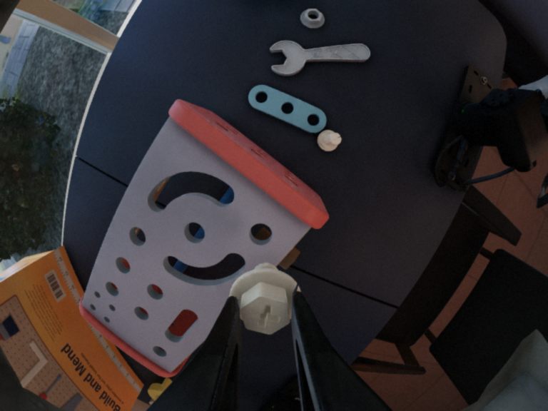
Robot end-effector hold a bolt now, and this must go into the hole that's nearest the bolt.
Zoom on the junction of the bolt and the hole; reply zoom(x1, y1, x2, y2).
zoom(190, 180, 360, 350)
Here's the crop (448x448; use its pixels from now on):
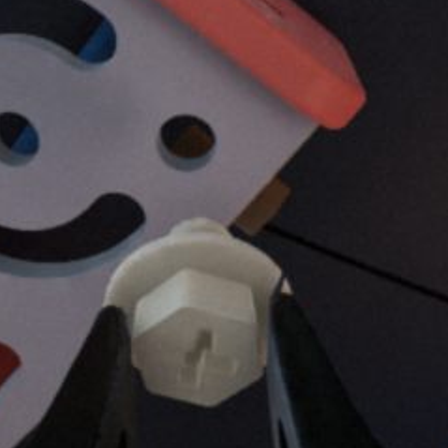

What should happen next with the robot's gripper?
Tilt the bolt's rear end 4 deg left, pivoting on its leading end. Move the bolt 7 mm left and 8 mm to the near side. Then slide it straight in.

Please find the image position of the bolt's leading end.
(198, 242)

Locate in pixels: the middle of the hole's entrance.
(185, 143)

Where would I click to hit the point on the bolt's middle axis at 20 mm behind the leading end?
(197, 297)

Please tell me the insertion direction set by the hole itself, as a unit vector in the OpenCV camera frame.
[0.04, -0.22, 0.97]

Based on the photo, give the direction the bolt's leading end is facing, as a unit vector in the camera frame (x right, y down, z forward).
[-0.02, -0.25, 0.97]

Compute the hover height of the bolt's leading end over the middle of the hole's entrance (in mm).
35

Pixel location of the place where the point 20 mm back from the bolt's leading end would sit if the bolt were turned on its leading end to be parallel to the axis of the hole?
(190, 294)

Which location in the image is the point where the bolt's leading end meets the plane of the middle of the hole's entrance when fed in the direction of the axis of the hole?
(207, 178)

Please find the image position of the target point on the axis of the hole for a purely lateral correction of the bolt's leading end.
(170, 200)
